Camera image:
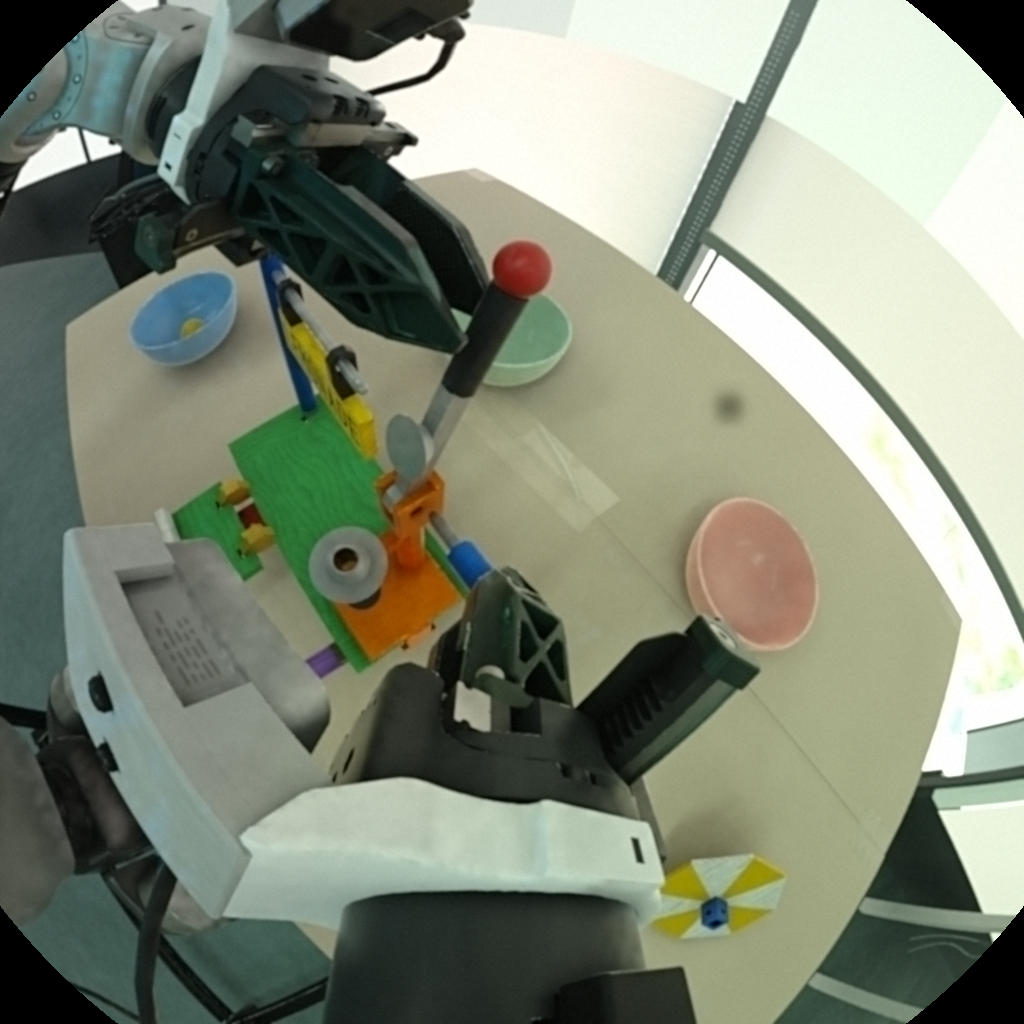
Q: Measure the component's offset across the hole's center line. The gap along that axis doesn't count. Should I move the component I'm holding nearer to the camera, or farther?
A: I should move it nearer.
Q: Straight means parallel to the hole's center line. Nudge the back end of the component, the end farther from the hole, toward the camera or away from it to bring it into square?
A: Away from it
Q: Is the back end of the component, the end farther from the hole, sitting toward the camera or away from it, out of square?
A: Toward the camera
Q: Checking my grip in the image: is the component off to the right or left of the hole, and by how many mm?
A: Right, 4.5 mm
